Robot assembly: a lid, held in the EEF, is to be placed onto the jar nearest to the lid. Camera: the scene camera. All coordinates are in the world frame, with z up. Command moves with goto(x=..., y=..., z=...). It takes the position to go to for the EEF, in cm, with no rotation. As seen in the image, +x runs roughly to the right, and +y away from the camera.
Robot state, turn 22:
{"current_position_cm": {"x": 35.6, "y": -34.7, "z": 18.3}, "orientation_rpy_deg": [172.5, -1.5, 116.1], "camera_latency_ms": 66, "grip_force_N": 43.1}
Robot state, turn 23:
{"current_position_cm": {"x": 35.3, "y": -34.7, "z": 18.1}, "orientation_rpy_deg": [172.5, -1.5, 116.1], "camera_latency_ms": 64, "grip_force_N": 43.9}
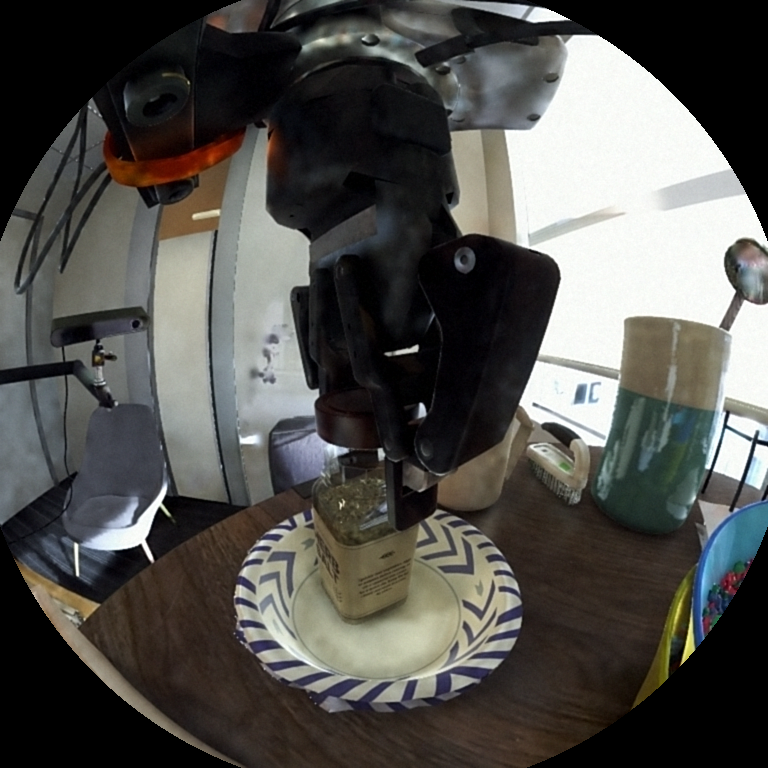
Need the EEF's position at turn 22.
{"x": 35.6, "y": -34.7, "z": 18.3}
